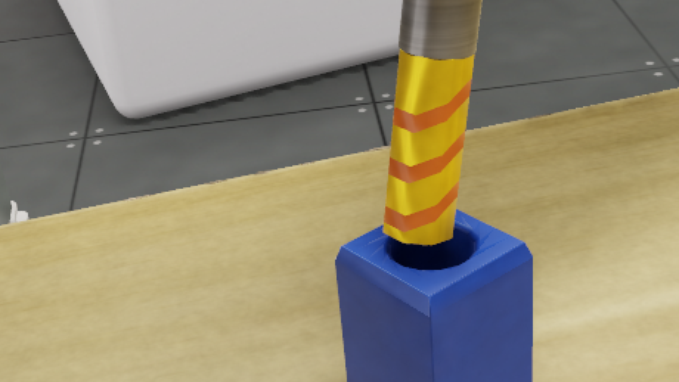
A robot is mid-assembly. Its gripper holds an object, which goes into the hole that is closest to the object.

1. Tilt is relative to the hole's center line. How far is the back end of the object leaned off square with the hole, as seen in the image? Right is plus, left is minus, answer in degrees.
8°

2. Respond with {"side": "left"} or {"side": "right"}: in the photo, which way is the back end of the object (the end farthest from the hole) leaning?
{"side": "right"}

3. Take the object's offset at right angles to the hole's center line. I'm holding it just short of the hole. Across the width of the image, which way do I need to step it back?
To the right.

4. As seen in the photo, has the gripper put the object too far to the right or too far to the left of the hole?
It has put it too far to the left.

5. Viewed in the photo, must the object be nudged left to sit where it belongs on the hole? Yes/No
No

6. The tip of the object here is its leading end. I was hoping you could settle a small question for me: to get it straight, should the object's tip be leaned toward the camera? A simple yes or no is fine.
No

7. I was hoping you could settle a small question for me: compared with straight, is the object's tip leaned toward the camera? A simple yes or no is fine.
Yes

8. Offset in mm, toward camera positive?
2.1 mm

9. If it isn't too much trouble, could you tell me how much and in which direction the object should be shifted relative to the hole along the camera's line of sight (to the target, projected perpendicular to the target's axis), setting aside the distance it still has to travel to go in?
2.1 mm away from the camera
